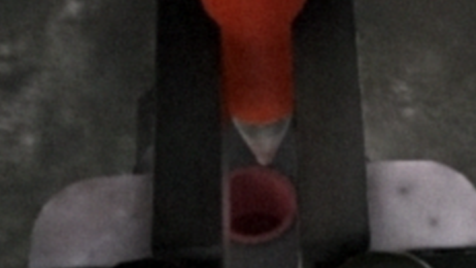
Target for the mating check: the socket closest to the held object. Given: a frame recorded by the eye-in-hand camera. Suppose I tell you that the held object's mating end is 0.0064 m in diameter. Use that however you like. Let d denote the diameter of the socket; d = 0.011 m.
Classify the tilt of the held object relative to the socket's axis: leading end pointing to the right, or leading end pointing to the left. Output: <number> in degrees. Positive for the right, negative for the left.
0.6
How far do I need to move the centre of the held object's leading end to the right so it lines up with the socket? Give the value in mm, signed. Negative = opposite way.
-2
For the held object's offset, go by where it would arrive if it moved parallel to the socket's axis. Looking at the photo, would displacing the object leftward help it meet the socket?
Yes
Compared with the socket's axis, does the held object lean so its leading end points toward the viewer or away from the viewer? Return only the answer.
Away
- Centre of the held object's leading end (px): (265, 161)
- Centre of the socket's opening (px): (252, 203)
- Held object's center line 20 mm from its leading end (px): (260, 92)
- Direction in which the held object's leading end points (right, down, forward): [-0.04, 0.57, 0.82]
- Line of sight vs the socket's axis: 32.4°
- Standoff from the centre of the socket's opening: 11 mm
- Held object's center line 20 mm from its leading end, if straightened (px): (261, 73)
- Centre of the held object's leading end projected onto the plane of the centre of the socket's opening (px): (267, 202)
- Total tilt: 8.4°
